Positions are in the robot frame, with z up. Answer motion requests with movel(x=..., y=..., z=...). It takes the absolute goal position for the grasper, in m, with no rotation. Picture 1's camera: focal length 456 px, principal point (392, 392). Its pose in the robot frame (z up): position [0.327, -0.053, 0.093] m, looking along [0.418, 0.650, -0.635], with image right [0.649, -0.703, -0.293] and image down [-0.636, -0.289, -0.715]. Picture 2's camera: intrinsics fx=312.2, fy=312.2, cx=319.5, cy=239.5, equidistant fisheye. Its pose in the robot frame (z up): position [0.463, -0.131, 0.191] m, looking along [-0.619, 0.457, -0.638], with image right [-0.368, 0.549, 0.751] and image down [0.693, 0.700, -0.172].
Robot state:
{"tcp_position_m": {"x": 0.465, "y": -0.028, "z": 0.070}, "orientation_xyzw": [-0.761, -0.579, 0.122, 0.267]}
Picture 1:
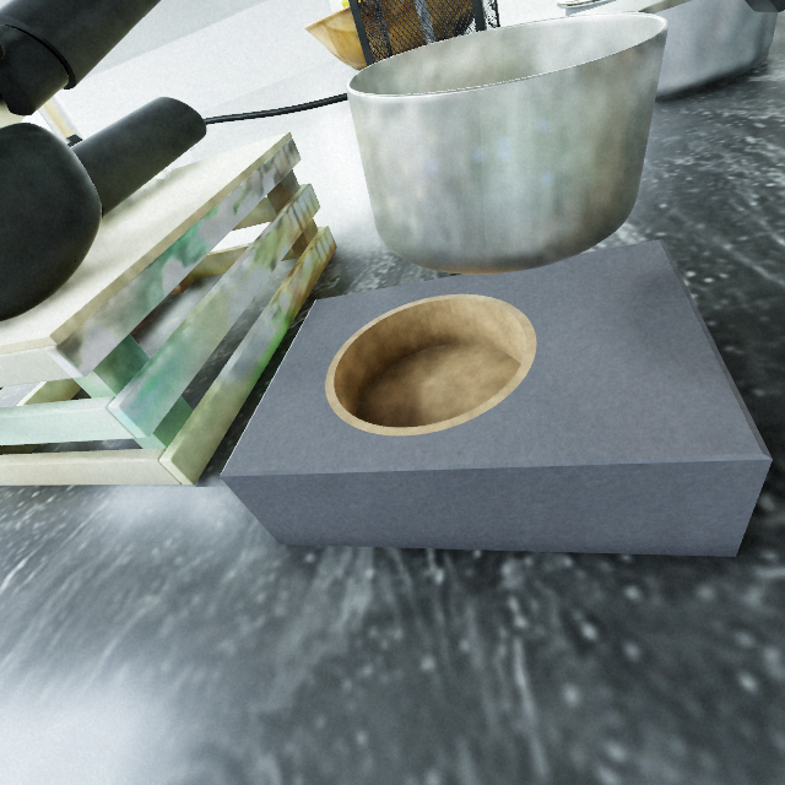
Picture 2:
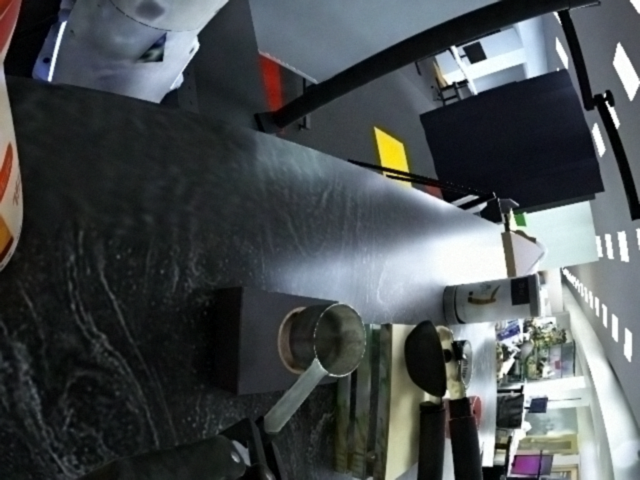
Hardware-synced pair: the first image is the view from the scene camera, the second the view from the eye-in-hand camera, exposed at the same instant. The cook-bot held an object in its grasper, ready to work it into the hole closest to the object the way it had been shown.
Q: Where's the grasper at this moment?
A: {"x": 0.465, "y": -0.028, "z": 0.070}
